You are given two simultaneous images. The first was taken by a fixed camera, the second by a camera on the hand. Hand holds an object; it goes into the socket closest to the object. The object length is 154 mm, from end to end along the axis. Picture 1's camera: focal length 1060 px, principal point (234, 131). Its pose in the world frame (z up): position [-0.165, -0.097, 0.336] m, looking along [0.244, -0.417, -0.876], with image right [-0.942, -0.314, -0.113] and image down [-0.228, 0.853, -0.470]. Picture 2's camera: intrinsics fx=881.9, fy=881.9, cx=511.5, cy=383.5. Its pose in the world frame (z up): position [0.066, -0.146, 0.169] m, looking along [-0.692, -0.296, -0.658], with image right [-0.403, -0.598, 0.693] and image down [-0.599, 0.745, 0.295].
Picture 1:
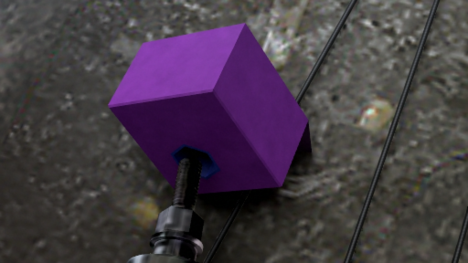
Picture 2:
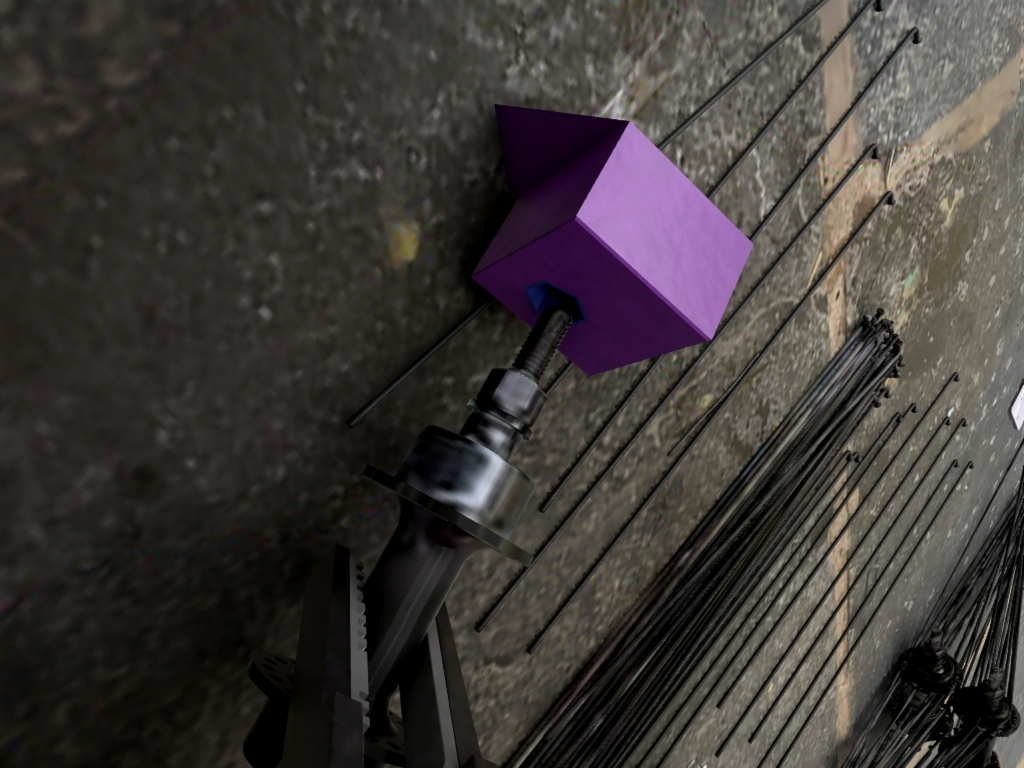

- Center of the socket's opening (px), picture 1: (195, 162)
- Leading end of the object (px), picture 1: (191, 161)
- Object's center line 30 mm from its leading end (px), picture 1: (176, 247)
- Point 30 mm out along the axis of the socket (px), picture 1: (160, 235)
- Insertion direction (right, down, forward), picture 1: [0.33, -0.73, 0.60]
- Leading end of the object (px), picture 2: (559, 311)
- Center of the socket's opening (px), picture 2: (555, 304)
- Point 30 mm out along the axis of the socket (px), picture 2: (499, 406)
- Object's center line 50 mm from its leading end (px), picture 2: (455, 499)
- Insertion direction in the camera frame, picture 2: [0.43, -0.79, 0.43]
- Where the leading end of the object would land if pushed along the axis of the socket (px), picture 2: (563, 304)
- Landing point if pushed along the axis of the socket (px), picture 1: (193, 156)
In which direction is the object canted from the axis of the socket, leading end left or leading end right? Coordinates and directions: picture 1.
Left
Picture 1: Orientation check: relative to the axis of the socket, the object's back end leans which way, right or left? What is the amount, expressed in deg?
Right, 14°
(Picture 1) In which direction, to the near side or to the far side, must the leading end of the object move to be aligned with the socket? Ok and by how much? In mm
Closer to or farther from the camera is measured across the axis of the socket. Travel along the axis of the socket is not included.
Far side, 2.2 mm
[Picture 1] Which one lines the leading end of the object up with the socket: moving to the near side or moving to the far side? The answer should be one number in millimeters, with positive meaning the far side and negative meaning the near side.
2.2
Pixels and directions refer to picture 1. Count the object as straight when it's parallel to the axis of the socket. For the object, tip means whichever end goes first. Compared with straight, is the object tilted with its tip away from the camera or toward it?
It's tilted with its tip toward the camera.
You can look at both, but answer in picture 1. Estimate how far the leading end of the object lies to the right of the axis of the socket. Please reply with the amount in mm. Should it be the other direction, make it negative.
-1.2
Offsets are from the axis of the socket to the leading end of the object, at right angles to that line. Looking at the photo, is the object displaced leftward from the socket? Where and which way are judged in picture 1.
Yes
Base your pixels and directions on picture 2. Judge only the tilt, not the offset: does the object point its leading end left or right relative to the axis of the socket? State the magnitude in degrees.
0°
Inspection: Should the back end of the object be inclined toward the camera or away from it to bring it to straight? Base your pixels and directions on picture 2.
The back end should be inclined 15° toward the camera.
